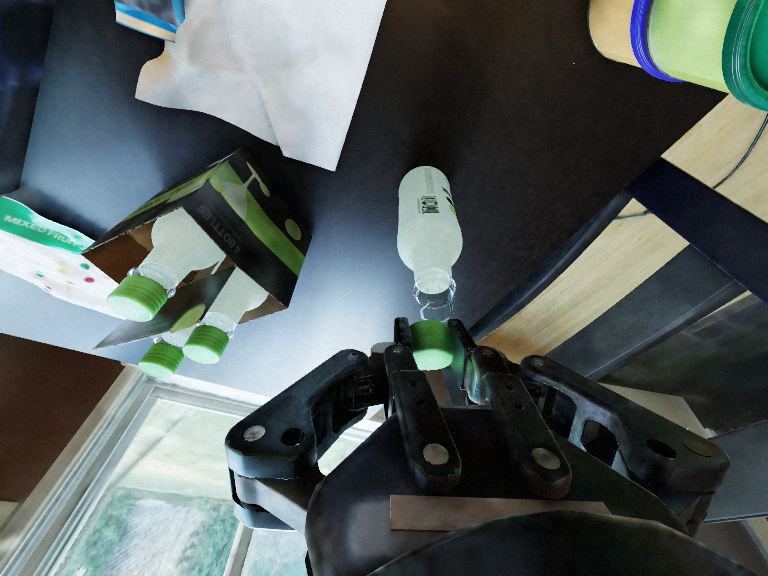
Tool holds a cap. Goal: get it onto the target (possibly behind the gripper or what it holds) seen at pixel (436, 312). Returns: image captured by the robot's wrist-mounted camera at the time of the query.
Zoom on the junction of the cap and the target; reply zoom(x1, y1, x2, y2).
zoom(390, 280, 490, 380)
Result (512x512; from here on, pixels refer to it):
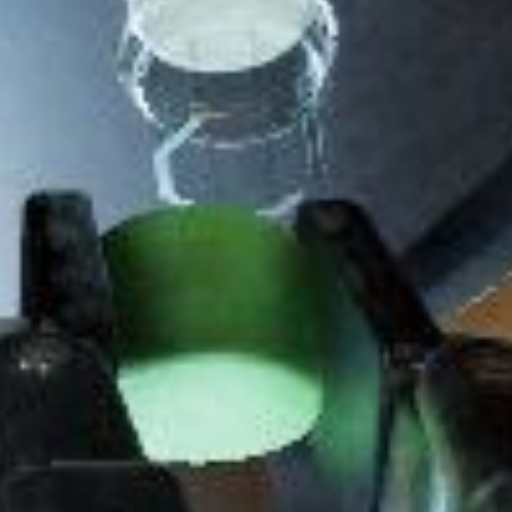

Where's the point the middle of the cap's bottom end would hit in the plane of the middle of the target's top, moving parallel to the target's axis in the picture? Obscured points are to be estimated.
(185, 170)

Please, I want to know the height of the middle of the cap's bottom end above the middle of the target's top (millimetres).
13.9 mm

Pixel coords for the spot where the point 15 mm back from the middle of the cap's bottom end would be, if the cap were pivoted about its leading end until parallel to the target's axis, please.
(201, 382)

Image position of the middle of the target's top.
(239, 166)

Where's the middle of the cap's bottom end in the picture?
(192, 265)

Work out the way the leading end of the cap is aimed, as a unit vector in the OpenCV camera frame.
[0.02, -0.77, 0.64]

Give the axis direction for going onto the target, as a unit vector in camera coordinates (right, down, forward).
[0.05, -0.69, 0.72]

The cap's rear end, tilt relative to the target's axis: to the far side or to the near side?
far side

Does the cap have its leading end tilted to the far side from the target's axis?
no

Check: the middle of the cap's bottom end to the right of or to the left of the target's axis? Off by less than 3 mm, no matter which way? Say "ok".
left

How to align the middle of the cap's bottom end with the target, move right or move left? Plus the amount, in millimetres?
right, 6.2 mm
